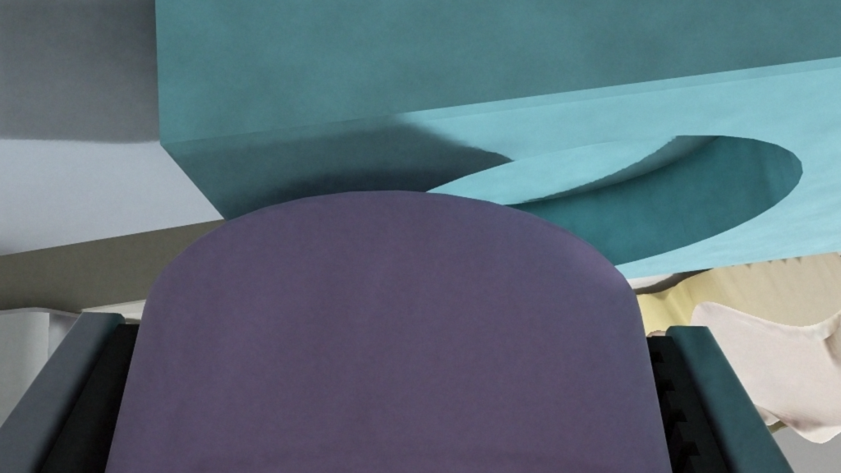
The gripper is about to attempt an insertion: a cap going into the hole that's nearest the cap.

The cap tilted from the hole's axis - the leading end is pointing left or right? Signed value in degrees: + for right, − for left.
5

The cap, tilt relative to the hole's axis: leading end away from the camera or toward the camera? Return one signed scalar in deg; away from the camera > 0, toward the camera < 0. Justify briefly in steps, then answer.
If it were straight, the cap would be seen about 80° from end-on
It's seen about 62° from end-on
Its rear end leans 80 - 62 = 18° toward the camera, so its leading end points away from the camera
Answer: 18

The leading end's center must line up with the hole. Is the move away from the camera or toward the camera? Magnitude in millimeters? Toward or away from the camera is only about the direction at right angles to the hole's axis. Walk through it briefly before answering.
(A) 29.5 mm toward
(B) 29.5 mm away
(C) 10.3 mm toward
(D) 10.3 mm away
Leading end at (394,333), hole at (570,228)
Gap along the axis ≈ 12.2 mm
Pushed straight in, it lands at (382,235)
Its miss has a component of 22.9 px toward the camera
Scale that way ≈ 2.23 px/mm
Offset = 22.9 / 2.23 = 10.3 mm
Answer: D
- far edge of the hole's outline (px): (559,276)
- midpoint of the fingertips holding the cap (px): (396,365)
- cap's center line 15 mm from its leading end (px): (392,459)
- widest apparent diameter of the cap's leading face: 488 px
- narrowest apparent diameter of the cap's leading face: 238 px
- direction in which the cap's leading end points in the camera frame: [0.00, -0.82, 0.58]
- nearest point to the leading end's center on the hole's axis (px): (588,318)
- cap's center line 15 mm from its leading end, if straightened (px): (410,465)
